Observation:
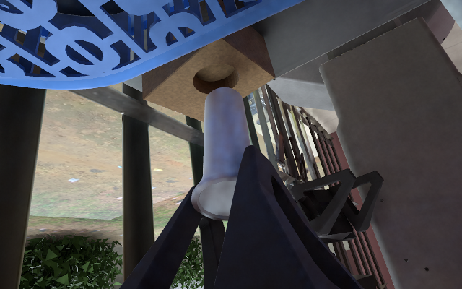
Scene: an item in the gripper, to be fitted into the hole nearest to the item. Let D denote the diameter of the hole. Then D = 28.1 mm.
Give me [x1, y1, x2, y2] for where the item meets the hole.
[140, 0, 370, 230]
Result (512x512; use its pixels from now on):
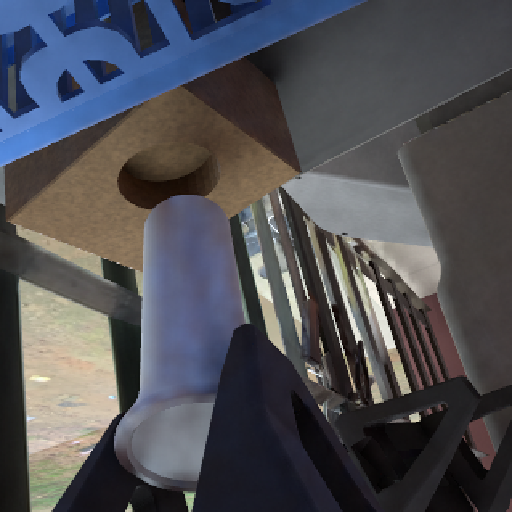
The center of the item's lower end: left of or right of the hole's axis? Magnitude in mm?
right, 2.0 mm
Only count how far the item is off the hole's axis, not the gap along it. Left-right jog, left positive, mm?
2.0 mm
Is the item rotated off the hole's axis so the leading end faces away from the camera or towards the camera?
away
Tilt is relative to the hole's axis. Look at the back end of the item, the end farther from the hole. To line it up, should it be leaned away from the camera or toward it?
Away
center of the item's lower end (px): (187, 230)
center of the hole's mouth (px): (169, 178)
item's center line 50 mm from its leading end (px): (197, 379)
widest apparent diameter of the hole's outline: 104 px
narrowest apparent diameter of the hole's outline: 67 px
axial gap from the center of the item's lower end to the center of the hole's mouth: 17.2 mm
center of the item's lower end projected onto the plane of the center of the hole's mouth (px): (177, 177)
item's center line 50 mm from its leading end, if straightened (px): (222, 417)
